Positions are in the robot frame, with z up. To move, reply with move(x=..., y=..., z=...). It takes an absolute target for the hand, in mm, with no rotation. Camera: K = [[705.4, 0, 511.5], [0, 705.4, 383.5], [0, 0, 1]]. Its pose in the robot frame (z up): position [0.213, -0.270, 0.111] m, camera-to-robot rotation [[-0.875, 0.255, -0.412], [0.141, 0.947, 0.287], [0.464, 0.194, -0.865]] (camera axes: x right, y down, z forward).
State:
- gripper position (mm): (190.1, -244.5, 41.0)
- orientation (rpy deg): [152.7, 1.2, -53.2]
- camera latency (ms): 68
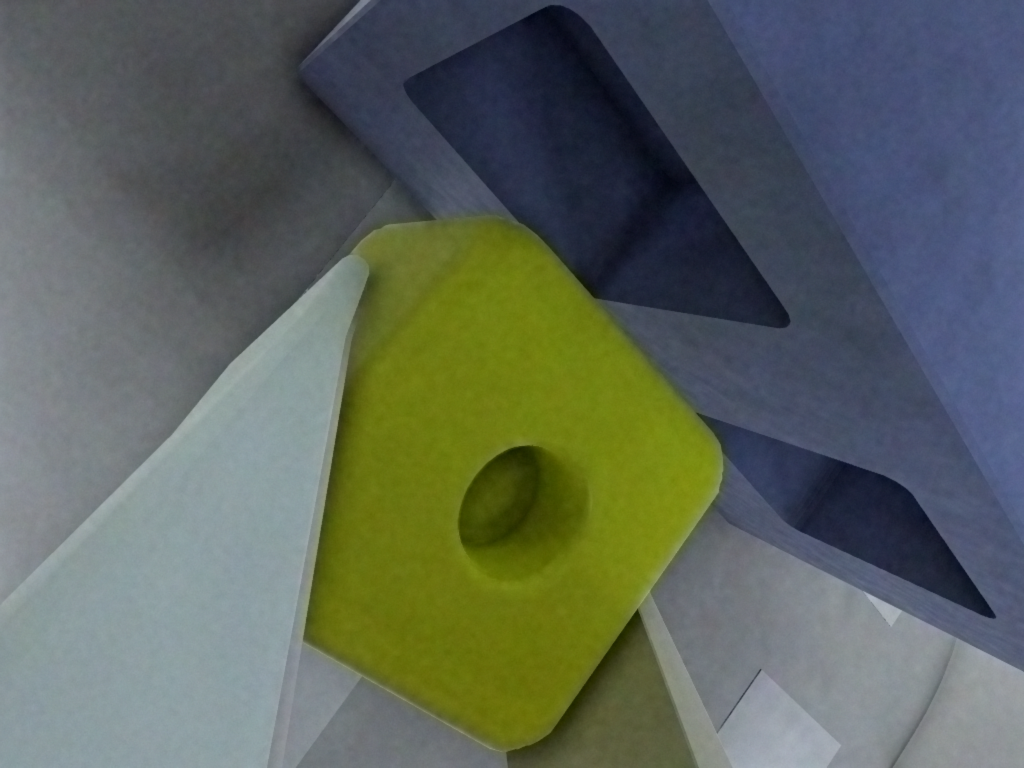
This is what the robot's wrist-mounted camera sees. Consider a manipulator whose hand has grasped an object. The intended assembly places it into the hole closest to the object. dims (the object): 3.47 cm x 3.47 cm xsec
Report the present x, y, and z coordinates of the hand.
(190.1, -244.5, 41.0)
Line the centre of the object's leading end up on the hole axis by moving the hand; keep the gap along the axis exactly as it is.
move(x=194.3, y=-250.1, z=41.7)
